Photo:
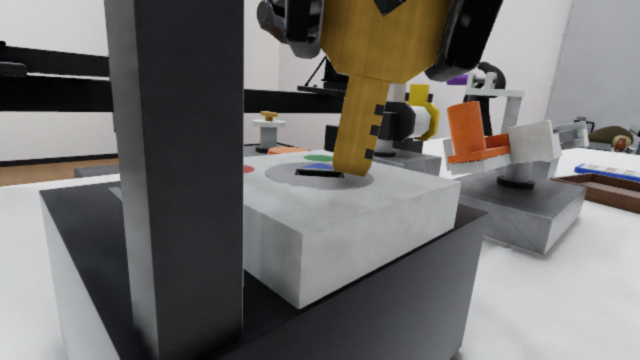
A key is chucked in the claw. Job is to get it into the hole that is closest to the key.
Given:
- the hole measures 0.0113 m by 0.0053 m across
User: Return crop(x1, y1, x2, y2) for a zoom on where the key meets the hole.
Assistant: crop(230, 10, 470, 250)
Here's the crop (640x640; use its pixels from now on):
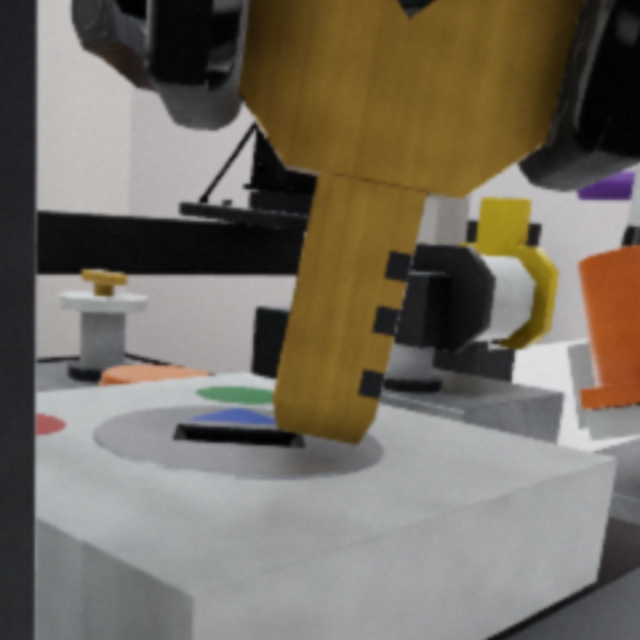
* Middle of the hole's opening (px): (239, 435)
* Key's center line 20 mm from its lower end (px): (362, 228)
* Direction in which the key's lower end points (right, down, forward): [-0.19, 0.96, 0.23]
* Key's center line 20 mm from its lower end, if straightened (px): (335, 224)
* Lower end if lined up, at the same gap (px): (240, 420)
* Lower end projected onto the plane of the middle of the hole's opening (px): (315, 452)
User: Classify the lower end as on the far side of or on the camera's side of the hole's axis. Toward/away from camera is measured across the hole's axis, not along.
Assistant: Camera's side
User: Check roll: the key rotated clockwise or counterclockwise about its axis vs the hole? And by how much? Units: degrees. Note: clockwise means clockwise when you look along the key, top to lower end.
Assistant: 5° clockwise
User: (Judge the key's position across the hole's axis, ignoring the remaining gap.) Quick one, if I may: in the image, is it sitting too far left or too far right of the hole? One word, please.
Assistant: right
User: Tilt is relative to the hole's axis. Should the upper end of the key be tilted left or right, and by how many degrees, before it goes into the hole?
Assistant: Left, 7 degrees
